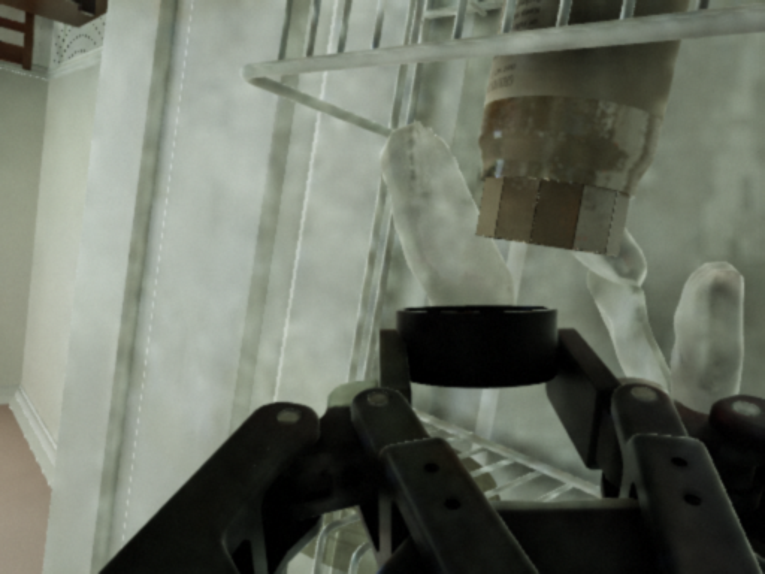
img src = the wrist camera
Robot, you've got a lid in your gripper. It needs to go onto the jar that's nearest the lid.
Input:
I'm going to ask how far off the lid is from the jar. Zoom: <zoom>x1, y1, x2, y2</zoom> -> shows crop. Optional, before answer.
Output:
<zoom>310, 90, 760, 540</zoom>
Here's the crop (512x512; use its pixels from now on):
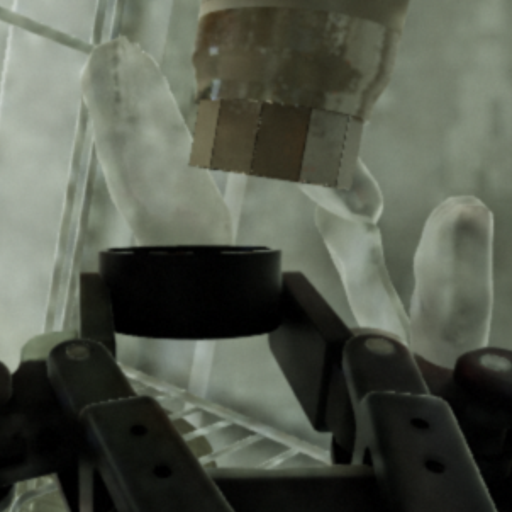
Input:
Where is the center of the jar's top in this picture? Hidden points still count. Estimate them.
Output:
(266, 177)
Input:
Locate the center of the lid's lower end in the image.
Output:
(187, 248)
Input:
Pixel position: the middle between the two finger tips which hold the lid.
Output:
(183, 305)
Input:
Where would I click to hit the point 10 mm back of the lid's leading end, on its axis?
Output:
(188, 289)
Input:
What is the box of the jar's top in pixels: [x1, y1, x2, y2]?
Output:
[188, 165, 349, 190]
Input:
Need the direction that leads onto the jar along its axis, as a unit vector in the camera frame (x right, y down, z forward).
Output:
[0.15, -0.98, -0.11]
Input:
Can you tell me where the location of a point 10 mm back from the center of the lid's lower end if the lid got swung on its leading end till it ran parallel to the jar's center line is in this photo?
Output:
(180, 288)
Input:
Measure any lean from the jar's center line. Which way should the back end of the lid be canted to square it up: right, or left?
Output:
It should be canted left.
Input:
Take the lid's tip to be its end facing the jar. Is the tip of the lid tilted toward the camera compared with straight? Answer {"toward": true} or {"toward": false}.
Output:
{"toward": false}
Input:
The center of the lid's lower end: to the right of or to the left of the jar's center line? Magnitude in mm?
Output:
15.6 mm left
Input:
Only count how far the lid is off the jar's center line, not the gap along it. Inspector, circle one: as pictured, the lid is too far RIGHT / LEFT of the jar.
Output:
Left
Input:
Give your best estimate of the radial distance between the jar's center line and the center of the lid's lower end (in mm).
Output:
16.2
